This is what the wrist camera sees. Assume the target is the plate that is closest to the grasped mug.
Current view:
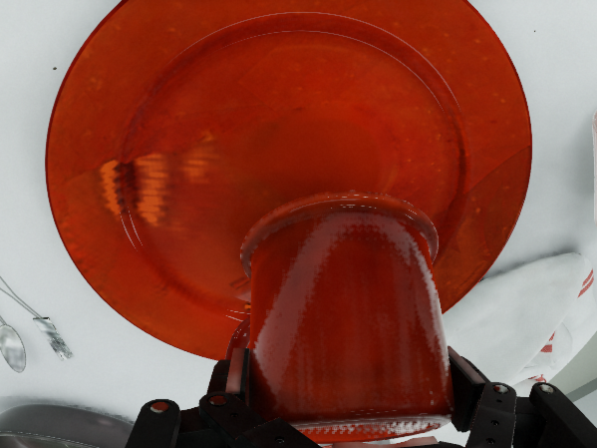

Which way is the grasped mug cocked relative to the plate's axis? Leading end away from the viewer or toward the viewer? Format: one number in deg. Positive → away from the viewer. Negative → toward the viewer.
-16
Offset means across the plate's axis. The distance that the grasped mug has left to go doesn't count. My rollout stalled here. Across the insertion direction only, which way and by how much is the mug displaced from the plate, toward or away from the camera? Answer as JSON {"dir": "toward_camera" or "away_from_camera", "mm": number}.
{"dir": "away_from_camera", "mm": 15.6}
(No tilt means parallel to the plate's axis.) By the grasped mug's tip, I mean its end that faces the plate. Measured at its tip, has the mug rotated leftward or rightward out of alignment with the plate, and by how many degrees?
Rightward, 8°
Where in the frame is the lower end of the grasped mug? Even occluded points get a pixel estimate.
(340, 256)
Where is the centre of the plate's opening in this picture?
(284, 210)
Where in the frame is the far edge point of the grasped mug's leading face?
(349, 299)
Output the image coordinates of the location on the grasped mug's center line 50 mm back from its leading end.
(348, 360)
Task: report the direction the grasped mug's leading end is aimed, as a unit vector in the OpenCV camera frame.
[0.01, -0.88, 0.48]
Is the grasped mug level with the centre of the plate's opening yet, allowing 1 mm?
no
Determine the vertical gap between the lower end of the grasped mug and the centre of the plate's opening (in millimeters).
25.5 mm
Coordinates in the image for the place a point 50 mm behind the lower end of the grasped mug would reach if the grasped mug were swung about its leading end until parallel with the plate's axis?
(365, 341)
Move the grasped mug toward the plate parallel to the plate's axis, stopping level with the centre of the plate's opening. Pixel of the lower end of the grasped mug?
(330, 224)
